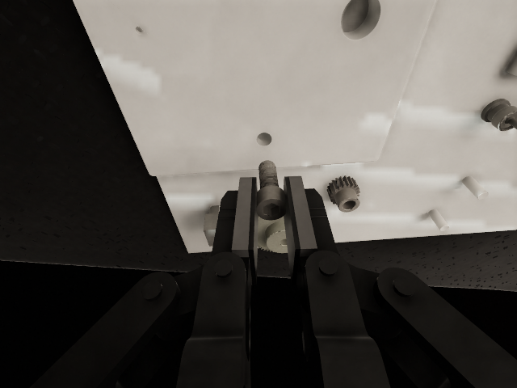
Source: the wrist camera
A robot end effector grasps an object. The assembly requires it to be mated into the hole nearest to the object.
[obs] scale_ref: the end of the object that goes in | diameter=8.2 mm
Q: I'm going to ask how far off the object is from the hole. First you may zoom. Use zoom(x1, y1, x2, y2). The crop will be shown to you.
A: zoom(180, 100, 320, 240)
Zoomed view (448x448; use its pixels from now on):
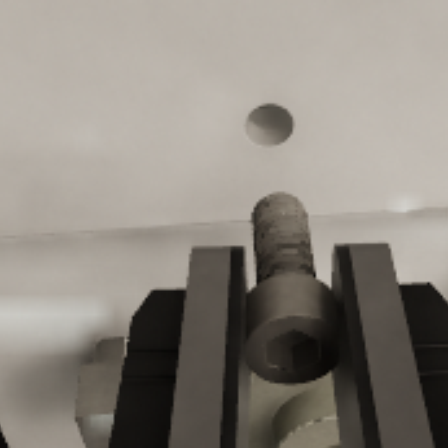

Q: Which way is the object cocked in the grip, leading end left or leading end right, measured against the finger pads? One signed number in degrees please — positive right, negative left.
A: -3

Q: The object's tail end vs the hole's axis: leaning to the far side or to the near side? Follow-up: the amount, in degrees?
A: Near side, 1 degree

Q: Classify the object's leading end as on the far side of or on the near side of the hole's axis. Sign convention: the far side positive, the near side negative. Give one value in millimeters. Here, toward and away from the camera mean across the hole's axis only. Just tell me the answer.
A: -6.6

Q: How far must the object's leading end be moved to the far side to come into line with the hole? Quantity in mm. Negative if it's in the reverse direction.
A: 6.6
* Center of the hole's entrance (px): (269, 126)
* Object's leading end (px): (279, 214)
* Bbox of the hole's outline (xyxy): [244, 105, 293, 147]
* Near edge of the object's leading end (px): (276, 192)
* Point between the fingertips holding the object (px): (291, 333)
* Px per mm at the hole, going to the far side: 4.6
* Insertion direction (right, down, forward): [-0.06, -0.70, 0.71]
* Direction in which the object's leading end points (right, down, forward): [-0.04, -0.69, 0.73]

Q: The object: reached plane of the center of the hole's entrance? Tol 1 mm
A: No
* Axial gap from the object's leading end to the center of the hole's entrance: 34.5 mm
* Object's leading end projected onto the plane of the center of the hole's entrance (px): (263, 95)
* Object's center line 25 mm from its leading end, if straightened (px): (295, 336)
